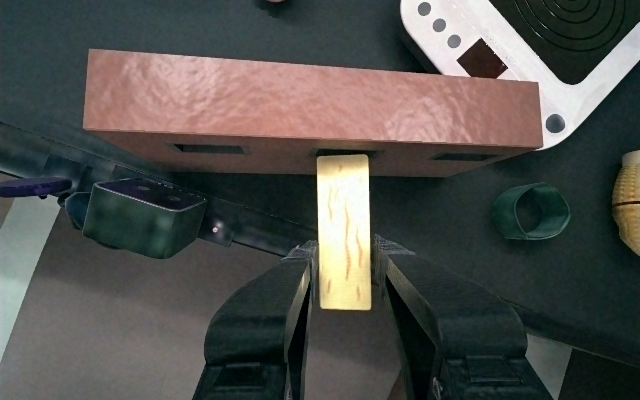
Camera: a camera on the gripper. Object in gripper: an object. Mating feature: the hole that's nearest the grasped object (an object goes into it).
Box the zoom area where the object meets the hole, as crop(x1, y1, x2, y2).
crop(240, 110, 470, 340)
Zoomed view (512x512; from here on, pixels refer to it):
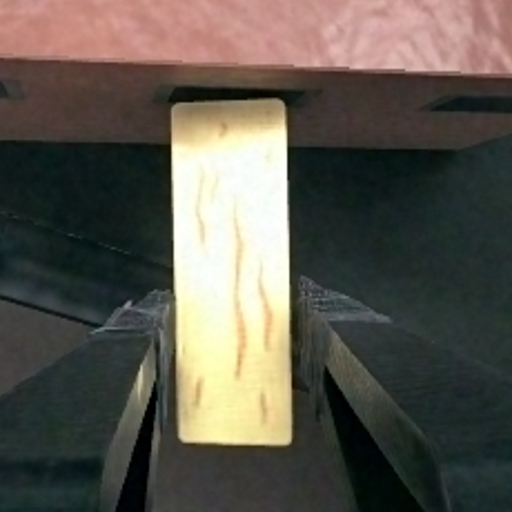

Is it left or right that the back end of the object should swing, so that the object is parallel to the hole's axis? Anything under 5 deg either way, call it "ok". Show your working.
Leading end at (228, 103)
50 mm back along its center line: (233, 324)
If it were straight, that would be at (231, 327)
The difference has a component of 1.8 px right
At about 4.51 px/mm, that's 1.8 / 4.51 = 0.4 mm
Its back end leans asin(0.4 / 50) = 0° that way
So: ok

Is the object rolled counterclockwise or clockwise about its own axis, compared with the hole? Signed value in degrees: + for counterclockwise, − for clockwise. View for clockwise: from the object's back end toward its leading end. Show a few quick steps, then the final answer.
Across its leading end, its midline runs from (173, 105) to (284, 100)
Matched to the hole, that would run from (173, 103) to (282, 103)
So it's rolled about 16° counterclockwise
So: 16

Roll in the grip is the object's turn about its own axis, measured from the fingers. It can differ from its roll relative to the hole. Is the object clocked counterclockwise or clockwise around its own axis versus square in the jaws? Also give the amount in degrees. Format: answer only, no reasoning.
counterclockwise, 6 deg

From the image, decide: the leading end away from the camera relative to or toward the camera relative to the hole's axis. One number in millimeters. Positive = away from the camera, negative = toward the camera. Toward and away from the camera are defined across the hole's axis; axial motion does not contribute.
0.2

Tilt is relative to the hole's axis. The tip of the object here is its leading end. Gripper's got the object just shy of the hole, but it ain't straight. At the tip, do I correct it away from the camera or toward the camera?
Away
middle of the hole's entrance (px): (235, 97)
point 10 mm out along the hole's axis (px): (235, 140)
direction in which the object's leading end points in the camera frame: [-0.02, -1.00, 0.01]
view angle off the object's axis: 81 deg
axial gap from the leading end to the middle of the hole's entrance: 1.3 mm
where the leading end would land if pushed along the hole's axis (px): (228, 97)
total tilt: 5 deg
